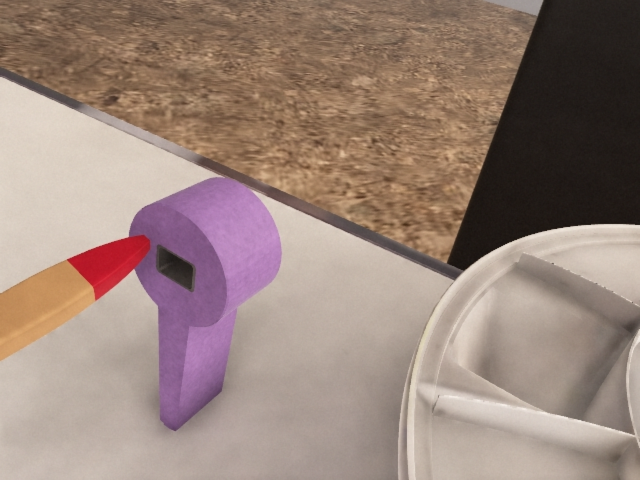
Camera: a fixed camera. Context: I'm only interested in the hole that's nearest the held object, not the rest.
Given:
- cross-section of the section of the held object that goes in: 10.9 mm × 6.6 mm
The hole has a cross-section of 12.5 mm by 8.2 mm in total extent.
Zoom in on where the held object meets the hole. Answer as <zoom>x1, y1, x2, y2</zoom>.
<zoom>40, 160, 280, 400</zoom>
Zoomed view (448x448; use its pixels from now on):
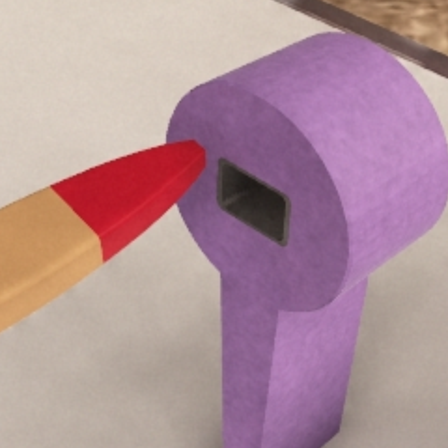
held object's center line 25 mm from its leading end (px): [40, 245]

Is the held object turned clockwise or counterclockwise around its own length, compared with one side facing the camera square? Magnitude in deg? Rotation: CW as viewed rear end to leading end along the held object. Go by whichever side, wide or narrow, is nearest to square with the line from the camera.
counterclockwise, 34 deg
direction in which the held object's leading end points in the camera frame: [0.65, -0.48, 0.59]

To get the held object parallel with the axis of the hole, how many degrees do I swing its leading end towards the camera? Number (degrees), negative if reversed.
-12

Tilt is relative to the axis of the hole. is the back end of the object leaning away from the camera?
yes
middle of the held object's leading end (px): [199, 153]
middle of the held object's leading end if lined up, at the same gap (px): [235, 212]
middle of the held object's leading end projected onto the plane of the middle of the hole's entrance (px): [217, 144]
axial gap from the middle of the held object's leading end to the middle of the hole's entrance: 3.4 mm
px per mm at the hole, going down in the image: 6.8
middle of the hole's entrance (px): [252, 202]

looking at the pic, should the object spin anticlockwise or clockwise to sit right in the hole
anticlockwise

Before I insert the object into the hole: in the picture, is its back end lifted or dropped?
Dropped
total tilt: 13 deg
